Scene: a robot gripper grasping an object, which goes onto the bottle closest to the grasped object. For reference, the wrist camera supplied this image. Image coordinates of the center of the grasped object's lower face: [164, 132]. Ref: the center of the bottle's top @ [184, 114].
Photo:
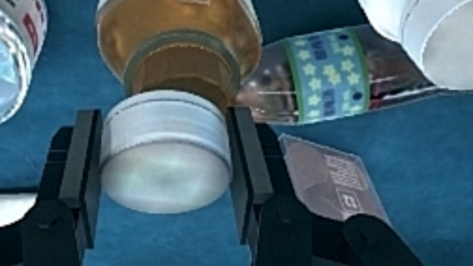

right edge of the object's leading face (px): [226, 131]
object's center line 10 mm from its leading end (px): [165, 157]
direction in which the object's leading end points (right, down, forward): [-0.02, -0.71, 0.71]
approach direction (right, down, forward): [-0.01, -0.61, 0.79]
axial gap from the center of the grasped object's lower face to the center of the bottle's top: 4.6 mm
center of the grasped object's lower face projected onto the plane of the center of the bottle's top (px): [164, 123]
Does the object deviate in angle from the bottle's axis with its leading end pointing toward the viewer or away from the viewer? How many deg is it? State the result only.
7° toward
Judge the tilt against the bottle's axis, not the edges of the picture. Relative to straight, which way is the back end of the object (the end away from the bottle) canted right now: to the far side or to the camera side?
Far side
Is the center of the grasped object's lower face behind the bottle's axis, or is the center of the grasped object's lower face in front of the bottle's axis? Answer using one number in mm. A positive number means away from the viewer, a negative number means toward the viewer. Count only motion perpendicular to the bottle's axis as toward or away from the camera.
3.7
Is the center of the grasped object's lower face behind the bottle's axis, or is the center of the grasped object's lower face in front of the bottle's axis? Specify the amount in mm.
3.7 mm behind
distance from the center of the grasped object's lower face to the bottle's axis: 7.6 mm
